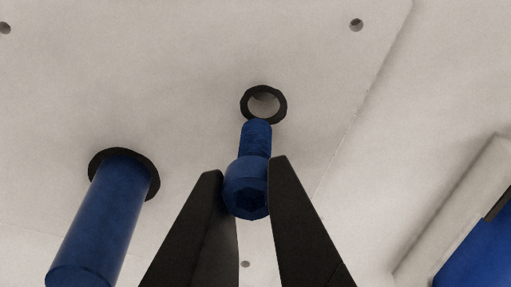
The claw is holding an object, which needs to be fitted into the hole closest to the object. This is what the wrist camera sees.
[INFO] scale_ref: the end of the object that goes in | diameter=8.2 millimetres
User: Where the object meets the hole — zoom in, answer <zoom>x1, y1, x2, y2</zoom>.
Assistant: <zoom>180, 70, 320, 210</zoom>
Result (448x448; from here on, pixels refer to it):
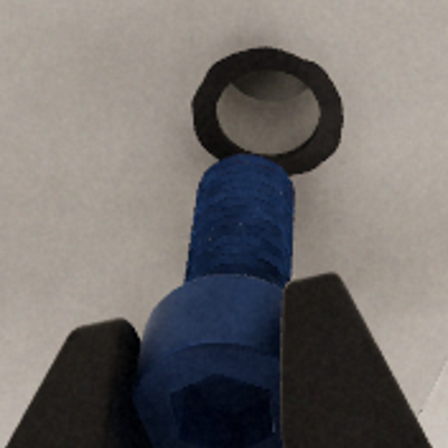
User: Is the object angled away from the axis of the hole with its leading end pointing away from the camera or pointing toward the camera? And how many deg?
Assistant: 0°
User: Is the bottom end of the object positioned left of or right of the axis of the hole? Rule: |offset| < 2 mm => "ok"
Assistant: ok
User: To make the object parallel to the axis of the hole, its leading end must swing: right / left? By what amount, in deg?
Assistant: Left, 1°
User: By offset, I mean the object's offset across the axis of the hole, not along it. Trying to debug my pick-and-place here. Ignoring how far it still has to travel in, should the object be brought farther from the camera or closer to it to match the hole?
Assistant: Closer
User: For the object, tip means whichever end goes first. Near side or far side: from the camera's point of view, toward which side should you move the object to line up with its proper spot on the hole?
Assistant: Near side
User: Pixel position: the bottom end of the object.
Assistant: (245, 192)
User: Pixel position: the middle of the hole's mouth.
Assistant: (267, 116)
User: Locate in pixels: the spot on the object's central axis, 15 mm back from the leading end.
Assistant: (234, 299)
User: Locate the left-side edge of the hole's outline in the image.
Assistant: (215, 112)
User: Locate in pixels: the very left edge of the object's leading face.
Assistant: (196, 188)
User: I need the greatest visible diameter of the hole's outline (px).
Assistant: 104 px
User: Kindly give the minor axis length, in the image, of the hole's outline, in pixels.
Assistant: 90 px
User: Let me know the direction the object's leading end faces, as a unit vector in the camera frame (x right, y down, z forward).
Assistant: [0.06, -0.56, 0.82]
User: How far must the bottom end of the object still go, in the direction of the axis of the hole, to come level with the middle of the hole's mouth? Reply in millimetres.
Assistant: 4.7 mm
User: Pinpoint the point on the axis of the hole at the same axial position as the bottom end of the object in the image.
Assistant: (265, 145)
